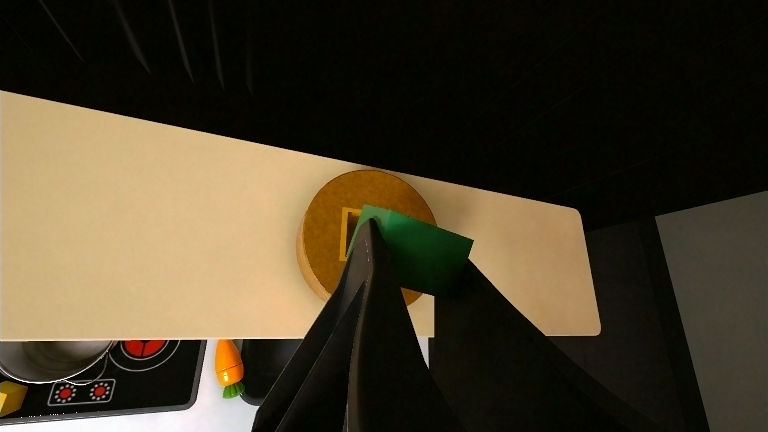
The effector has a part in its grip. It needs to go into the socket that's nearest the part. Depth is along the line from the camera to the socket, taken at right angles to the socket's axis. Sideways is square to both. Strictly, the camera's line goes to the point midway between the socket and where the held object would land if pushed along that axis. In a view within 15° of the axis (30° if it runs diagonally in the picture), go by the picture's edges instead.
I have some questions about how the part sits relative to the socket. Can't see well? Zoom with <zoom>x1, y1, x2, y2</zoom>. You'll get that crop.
<zoom>280, 160, 440, 320</zoom>
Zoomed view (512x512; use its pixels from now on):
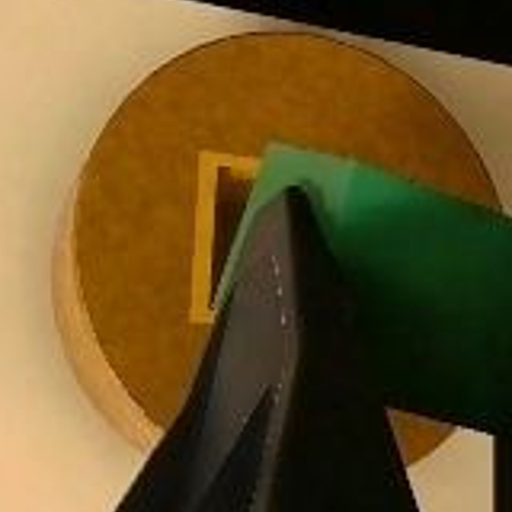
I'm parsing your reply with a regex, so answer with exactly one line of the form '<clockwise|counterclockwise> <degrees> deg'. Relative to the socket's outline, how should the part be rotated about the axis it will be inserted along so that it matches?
counterclockwise 11 deg
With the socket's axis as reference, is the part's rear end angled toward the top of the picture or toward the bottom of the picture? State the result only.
Down
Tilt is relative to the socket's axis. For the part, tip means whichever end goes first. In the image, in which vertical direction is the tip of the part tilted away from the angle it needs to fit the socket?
Up
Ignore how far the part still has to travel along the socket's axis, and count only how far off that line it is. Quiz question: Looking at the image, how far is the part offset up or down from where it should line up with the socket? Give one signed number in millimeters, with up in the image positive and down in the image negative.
-5.0 mm
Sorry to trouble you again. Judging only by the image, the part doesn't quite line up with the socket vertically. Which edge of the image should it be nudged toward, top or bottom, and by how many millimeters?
Top, 5.0 mm
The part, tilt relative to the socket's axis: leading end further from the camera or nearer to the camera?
Further
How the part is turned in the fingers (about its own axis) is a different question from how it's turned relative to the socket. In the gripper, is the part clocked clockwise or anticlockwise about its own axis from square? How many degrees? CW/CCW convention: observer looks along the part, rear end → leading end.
Clockwise, 1°
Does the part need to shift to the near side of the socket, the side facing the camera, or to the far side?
far
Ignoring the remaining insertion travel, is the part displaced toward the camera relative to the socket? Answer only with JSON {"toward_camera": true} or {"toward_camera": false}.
{"toward_camera": true}
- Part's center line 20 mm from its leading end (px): (404, 285)
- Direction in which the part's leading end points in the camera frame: [-0.33, -0.10, 0.94]
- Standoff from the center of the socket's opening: 33.7 mm
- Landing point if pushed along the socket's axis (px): (279, 295)
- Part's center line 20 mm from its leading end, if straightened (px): (411, 230)
